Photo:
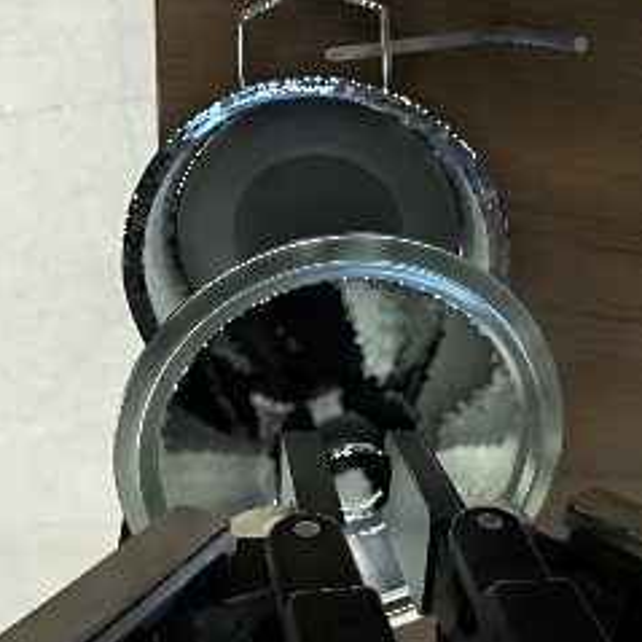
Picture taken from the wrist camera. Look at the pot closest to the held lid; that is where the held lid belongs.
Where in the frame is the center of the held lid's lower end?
[345, 456]

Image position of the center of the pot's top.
[315, 275]

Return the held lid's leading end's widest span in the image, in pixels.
387 px

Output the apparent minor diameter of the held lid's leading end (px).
334 px

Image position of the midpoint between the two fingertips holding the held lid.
[349, 472]

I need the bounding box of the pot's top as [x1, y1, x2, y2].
[121, 77, 512, 443]

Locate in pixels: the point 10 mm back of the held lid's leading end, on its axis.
[353, 480]

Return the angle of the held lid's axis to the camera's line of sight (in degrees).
31°

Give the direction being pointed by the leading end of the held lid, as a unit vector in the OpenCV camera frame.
[0.02, -0.44, 0.90]

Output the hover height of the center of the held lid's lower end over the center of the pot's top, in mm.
45 mm

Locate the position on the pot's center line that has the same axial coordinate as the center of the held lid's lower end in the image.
[310, 358]

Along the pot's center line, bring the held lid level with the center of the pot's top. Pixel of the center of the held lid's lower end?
[344, 359]

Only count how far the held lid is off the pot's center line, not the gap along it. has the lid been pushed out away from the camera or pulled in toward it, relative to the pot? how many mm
pushed out away from the camera, 23 mm

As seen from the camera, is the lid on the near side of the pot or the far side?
far

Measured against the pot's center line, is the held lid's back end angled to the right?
yes

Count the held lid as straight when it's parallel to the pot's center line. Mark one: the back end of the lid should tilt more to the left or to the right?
left

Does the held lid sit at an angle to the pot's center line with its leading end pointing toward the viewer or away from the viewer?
away

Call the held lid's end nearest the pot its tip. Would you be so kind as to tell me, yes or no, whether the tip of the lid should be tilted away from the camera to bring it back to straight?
No

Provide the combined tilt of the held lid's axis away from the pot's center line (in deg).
11°
